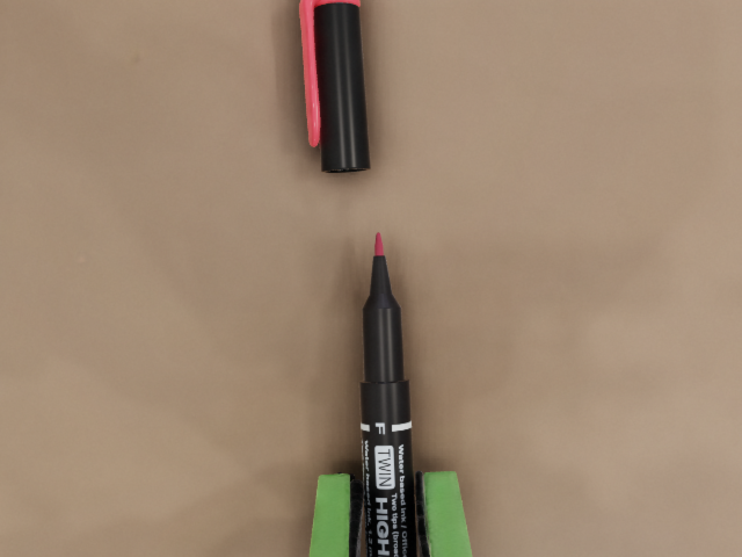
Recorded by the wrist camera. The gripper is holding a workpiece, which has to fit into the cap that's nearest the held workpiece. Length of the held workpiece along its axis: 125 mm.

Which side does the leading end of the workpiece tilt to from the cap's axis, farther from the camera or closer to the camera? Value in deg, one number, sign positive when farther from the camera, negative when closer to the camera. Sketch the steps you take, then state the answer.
If it were straight, the workpiece would be seen about 91° from end-on
It's seen about 85° from end-on
Its back end leans 91 - 85 = 6° closer to the camera, so its leading end points farther from the camera
=> 6
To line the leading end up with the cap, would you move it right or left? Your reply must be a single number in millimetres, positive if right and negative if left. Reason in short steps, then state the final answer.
Leading end at (378, 232), cap at (346, 170)
Gap along the axis ≈ 13.6 mm
Pushed straight in, it lands at (374, 168)
Its miss has a component of 28.4 px right
Scale that way ≈ 4.66 px/mm
Offset = 28.4 / 4.66 = 6.1 mm
=> -6.1
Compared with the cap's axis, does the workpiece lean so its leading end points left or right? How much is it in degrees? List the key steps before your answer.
Leading end at (378, 232)
50 mm back along its center line: (388, 467)
If it were straight, that would be at (392, 460)
The difference has a component of 4.7 px left
At about 4.64 px/mm, that's 4.7 / 4.64 = 1.0 mm
Its back end leans asin(1.0 / 50) = 1° that way, so its leading end points right
=> 1° right
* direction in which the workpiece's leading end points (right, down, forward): [-0.04, -1.00, 0.03]
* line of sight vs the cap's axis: 86°
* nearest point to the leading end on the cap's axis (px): (350, 233)
